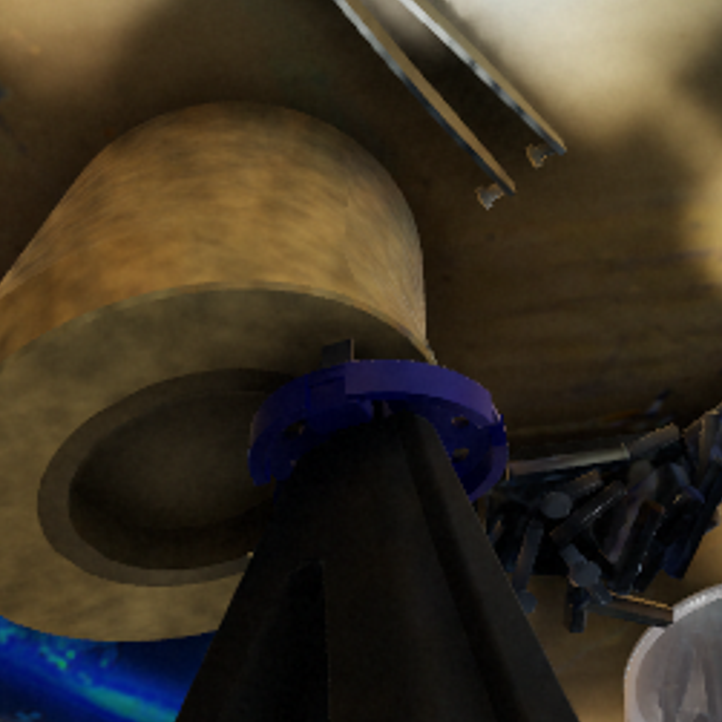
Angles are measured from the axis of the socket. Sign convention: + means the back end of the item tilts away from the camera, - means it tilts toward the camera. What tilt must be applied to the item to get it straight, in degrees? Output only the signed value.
-7

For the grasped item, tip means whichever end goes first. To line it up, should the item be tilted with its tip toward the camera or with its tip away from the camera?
Tilt it 7° with its tip away from the camera.

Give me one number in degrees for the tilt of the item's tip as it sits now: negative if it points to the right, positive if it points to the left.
-15°

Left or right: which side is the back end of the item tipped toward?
Left

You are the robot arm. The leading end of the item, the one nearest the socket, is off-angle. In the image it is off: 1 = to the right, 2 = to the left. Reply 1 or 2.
1

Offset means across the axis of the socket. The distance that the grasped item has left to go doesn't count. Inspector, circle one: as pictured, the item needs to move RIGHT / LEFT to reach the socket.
Left

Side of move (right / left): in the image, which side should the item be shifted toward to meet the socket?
Left

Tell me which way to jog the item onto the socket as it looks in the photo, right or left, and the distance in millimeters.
Left, 20.6 millimeters

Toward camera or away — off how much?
7.8 mm toward the camera.
